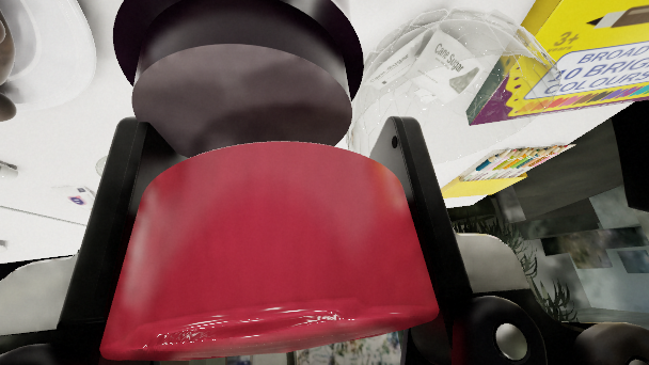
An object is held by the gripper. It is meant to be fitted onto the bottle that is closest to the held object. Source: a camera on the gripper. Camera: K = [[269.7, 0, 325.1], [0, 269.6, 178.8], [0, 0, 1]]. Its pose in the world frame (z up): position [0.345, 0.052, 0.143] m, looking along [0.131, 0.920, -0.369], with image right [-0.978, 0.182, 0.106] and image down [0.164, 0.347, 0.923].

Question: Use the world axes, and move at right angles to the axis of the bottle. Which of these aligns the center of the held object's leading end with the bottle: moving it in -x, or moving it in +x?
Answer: +x

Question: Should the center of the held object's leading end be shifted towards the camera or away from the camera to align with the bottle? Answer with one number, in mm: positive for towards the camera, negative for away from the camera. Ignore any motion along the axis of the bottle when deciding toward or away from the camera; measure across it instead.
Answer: 5.2

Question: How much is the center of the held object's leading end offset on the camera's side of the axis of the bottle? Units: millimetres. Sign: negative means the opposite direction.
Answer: -5.2

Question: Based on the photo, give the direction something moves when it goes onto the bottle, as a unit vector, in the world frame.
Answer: [0.00, 0.00, -1.00]

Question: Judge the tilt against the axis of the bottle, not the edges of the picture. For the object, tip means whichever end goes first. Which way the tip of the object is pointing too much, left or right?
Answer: It points too much to the right.

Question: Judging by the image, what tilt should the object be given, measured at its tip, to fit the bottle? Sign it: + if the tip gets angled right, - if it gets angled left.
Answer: -2°

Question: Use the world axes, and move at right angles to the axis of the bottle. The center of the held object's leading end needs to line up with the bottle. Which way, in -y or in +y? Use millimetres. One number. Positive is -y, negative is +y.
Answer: 6.9

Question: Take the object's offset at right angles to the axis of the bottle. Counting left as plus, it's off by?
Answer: -5.5 mm

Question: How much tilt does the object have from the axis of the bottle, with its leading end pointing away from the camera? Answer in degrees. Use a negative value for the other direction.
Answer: 11

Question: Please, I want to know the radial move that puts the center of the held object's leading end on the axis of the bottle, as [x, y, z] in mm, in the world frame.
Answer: [3.3, -6.9, 0.0]

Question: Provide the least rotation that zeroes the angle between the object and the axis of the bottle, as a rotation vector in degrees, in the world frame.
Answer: [-11, 2, 0]

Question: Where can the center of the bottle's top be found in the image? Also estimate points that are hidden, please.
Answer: x=253, y=127

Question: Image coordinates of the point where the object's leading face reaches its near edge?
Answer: x=289, y=139

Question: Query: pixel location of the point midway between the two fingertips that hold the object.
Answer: x=280, y=130

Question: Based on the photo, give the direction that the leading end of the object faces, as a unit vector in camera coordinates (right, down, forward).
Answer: [-0.11, -0.83, 0.54]

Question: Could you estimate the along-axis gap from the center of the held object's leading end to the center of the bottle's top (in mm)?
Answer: 18.9

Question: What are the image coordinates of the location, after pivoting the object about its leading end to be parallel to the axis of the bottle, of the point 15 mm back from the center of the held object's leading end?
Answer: x=286, y=299

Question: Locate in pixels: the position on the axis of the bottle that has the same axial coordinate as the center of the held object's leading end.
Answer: x=253, y=215

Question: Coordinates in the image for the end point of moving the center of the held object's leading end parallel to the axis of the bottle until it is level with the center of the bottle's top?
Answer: x=279, y=140

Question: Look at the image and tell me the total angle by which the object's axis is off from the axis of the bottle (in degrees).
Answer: 11
